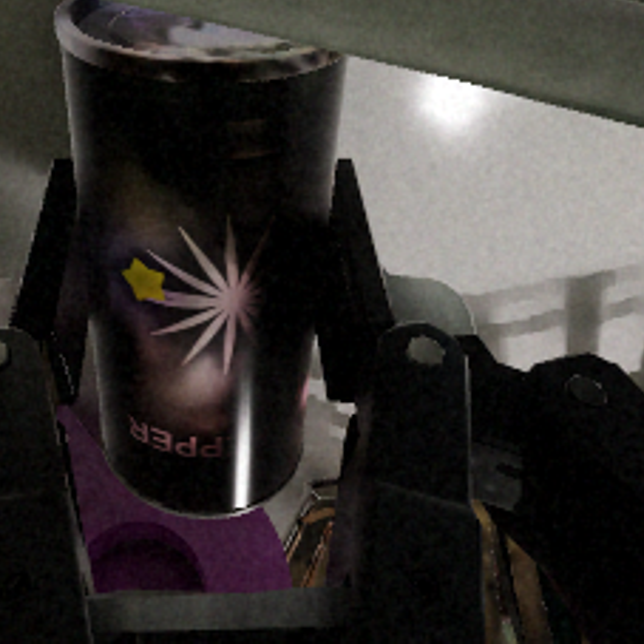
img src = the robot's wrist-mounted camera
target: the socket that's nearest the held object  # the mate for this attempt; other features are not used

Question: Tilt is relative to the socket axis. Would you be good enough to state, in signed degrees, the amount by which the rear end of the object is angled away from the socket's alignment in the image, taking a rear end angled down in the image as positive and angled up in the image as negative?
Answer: -18.2°

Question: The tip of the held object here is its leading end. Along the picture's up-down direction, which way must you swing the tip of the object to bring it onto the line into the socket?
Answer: Upward

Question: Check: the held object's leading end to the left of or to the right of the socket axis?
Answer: Right

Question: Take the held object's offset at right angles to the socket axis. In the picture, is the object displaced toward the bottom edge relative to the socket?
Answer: No

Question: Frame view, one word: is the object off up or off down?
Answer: up

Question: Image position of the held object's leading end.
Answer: (201,428)

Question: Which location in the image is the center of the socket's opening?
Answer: (137,595)

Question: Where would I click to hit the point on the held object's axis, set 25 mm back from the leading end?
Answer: (202,339)

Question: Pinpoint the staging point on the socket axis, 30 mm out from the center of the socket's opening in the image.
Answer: (128,572)

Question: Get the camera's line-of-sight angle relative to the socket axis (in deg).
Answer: 11.8

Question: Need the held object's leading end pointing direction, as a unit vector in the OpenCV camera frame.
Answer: [0.00, 0.83, 0.56]

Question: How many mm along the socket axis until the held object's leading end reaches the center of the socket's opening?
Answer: Can't tell exactly from nearly end-on: about 87 to 112 mm. A look from the side would help.

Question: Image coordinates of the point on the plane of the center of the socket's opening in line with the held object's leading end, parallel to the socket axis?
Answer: (203,547)
